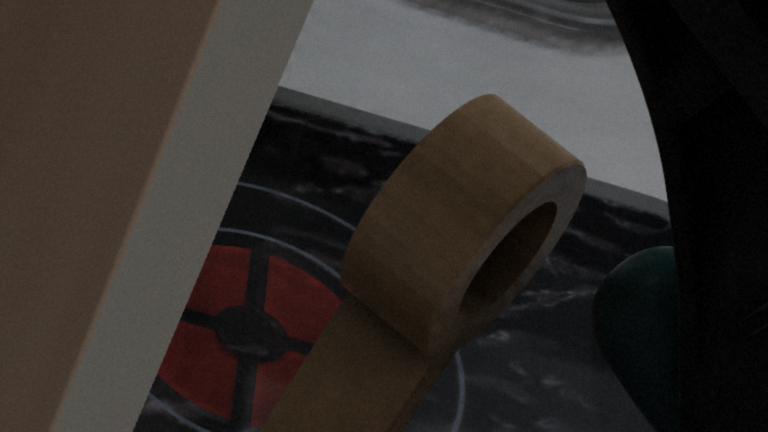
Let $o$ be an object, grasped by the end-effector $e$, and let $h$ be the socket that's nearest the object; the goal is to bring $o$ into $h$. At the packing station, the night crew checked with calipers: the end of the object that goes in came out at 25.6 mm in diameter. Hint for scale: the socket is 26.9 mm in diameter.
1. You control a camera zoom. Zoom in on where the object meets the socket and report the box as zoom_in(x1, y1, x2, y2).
zoom_in(420, 80, 760, 420)
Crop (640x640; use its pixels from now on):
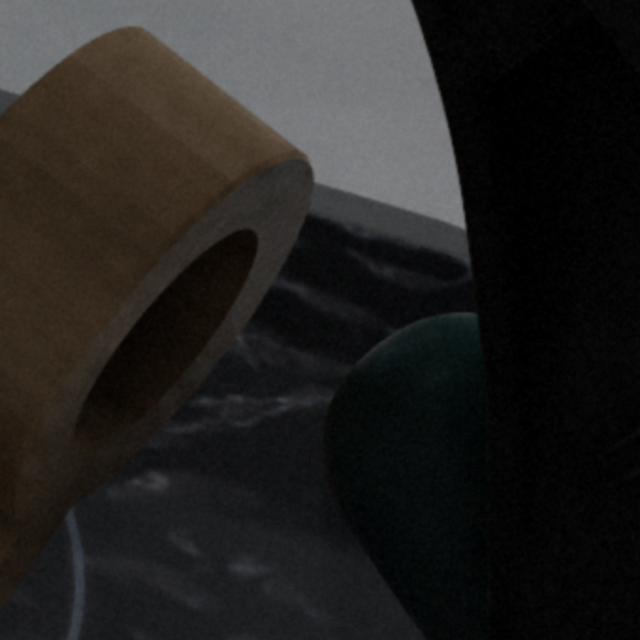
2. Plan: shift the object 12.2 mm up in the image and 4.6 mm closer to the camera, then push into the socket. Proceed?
Not yet. That move goes the wrong way. Tilt the object's tail end 13.4 deg up in the image and 11.4 deg closer to the camera, pivoting on its leading end. Shift the object 12.2 mm down in the image and 4.6 mm closer to the camera. Then guide it straight in.
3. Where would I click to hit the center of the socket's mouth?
(165, 341)
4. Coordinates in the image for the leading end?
(376, 345)
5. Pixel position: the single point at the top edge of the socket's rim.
(254, 230)
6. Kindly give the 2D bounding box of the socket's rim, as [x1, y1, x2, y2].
[72, 229, 257, 453]
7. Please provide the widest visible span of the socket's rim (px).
283 px
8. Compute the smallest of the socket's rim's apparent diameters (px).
69 px
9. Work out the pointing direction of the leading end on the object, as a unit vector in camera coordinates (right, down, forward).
[-0.61, -0.79, 0.08]
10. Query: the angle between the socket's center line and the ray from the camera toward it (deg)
75.9 deg
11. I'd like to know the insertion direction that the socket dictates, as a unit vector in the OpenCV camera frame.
[-0.74, -0.60, 0.29]
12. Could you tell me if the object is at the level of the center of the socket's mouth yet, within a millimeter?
No
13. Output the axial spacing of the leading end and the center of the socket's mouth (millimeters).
15.1 mm
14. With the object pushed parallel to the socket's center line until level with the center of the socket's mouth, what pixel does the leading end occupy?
(255, 249)
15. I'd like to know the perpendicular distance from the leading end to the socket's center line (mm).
13.1 mm
